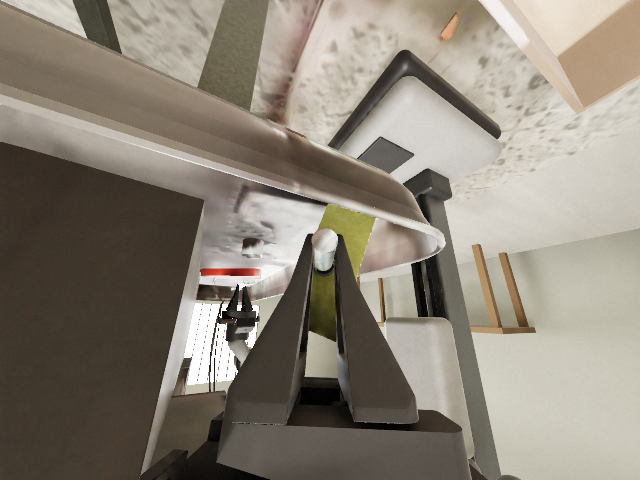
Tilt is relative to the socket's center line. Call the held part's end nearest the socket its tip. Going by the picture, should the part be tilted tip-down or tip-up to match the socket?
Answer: tip-up
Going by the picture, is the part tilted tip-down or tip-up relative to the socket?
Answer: tip-down
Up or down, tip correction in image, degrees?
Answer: Up 2°
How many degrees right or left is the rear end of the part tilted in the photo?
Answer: 5° right.
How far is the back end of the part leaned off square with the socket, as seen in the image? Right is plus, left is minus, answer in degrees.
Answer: 5°
